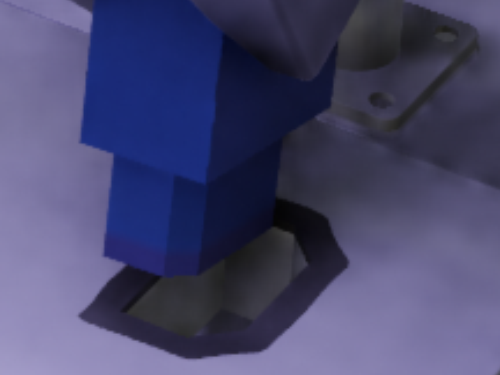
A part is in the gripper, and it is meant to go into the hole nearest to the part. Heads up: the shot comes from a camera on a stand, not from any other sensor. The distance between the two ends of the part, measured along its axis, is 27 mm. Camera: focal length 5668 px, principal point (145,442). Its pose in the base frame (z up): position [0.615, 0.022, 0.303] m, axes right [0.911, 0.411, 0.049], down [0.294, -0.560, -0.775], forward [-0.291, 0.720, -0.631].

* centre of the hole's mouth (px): (226,273)
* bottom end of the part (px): (193,238)
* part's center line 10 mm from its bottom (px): (205,128)
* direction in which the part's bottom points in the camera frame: [-0.09, 0.89, 0.45]
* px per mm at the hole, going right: 12.0
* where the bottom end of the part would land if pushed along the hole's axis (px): (192,265)

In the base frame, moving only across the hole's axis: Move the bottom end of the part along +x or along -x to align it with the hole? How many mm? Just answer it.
3.0 mm +x

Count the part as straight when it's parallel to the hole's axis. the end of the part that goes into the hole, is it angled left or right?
left

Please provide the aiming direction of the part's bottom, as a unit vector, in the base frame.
[0.04, -0.21, -0.98]

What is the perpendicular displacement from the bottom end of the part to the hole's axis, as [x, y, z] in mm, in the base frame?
[3.0, 0.4, 0.0]

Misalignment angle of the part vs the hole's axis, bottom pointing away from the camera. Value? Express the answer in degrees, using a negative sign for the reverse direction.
-12

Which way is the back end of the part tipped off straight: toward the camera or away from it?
The back end is tipped away from the camera.

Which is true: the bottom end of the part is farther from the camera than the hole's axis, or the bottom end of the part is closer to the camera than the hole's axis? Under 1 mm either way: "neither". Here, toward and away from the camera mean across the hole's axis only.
neither

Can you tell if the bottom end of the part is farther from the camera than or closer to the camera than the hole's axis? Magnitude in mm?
0.7 mm farther
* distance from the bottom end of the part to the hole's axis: 3.0 mm
